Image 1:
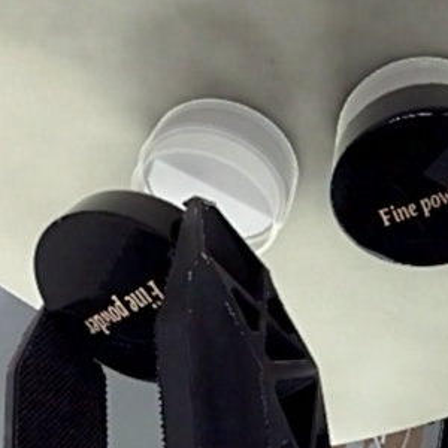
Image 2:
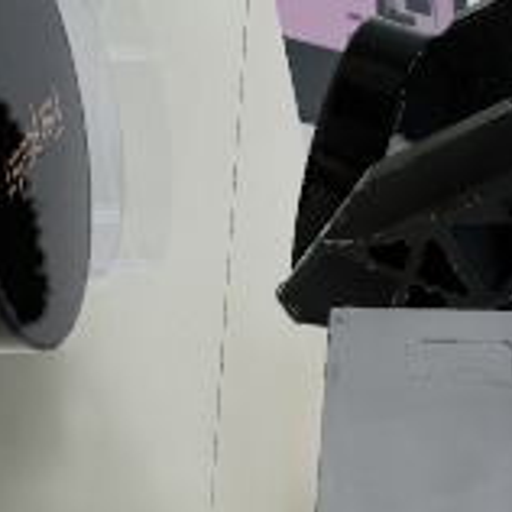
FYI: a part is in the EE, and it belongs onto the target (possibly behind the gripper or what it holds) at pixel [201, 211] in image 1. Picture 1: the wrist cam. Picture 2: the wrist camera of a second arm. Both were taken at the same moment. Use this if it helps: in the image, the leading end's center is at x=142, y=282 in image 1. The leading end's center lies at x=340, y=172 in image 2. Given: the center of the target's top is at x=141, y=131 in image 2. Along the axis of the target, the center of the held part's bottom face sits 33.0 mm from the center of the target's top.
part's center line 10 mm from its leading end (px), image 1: x=123, y=306
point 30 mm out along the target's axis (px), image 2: x=319, y=129
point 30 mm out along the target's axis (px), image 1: x=162, y=290
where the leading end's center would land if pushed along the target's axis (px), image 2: x=146, y=175
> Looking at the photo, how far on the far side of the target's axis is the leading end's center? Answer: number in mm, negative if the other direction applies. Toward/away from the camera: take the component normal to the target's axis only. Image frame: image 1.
-4.8
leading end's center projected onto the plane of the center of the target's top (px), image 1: x=190, y=194
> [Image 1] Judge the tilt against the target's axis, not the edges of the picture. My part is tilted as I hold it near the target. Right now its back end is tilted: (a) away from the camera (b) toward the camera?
b
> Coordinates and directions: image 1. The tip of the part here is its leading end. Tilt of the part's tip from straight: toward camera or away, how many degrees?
Away, 16.7°
